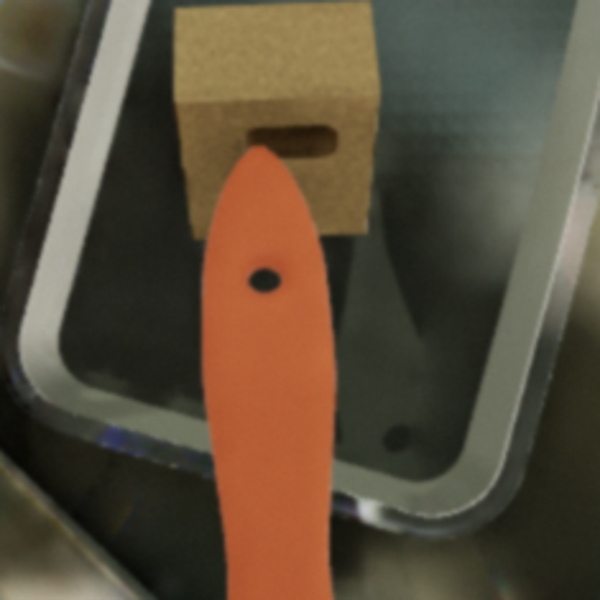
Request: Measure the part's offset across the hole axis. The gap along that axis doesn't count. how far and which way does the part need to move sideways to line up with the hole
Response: 6.1 mm right

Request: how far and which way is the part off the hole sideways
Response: 6.1 mm left

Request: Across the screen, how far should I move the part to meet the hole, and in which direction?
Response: 6.1 mm to the right

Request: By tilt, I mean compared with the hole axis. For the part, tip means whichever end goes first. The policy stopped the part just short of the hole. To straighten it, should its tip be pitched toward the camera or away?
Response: Its tip should be pitched away from the camera.

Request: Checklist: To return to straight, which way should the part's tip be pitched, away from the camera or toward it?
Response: The tip should be pitched 11° away from the camera.
